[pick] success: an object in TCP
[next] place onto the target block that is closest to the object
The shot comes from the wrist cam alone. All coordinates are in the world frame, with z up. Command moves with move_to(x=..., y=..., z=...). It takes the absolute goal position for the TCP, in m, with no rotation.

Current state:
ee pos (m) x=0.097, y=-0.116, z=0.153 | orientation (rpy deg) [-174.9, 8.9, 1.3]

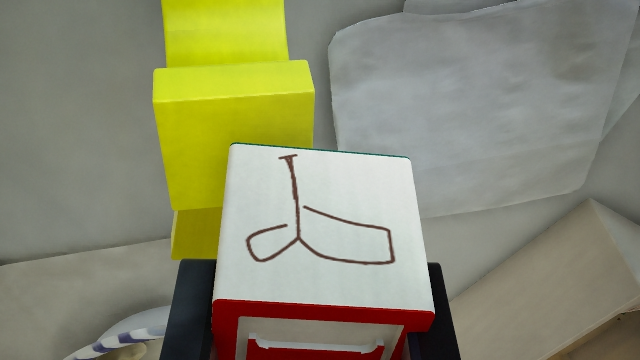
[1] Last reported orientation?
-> [-174.9, 8.9, 1.3]
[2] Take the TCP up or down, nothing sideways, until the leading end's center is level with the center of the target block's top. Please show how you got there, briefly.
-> Now at x=0.097, y=-0.116, z=0.153
Move by x=0.000, y=0.000, z=-0.016
x: 0.097 + 0.000 = 0.097
y: -0.116 + 0.000 = -0.116
z: 0.153 - 0.016 = 0.137
So: move_to(x=0.097, y=-0.116, z=0.137)
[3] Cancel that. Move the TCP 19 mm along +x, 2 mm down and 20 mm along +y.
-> move_to(x=0.116, y=-0.096, z=0.151)
